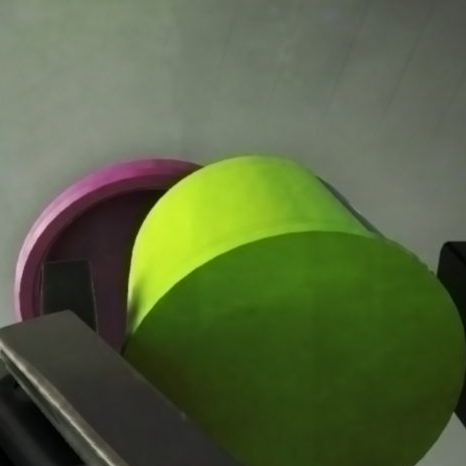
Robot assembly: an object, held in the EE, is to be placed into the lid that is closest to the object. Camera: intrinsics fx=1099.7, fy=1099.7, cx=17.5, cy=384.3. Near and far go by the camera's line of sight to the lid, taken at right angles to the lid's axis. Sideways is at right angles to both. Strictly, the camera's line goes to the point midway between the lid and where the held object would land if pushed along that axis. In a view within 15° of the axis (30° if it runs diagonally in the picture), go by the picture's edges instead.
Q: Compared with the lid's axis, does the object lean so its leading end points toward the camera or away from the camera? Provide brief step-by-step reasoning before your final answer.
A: If it were straight, the object would be seen about 26° from end-on
It's seen about 24° from end-on
Its tail end leans 26 - 24 = 2° toward the camera, so its leading end points away from the camera
So: Away
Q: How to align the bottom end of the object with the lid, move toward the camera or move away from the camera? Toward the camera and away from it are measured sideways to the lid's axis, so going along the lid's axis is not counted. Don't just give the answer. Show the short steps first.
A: Leading end at (239, 256), lid at (145, 291)
Gap along the axis ≈ 16.7 mm
Pushed straight in, it lands at (223, 220)
Its miss has a component of 42.1 px toward the camera
Scale that way ≈ 4.84 px/mm
Offset = 42.1 / 4.84 = 8.7 mm
So: Away
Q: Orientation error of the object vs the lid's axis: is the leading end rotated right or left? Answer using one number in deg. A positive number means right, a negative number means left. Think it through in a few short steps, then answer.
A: Leading end at (239, 256)
30 mm back along its center line: (275, 330)
If it were straight, that would be at (274, 336)
The difference has a component of 2.2 px right
At about 6.94 px/mm, that's 2.2 / 6.94 = 0.3 mm
Its tail end leans asin(0.3 / 30) = 1° that way, so its leading end points left
So: -1
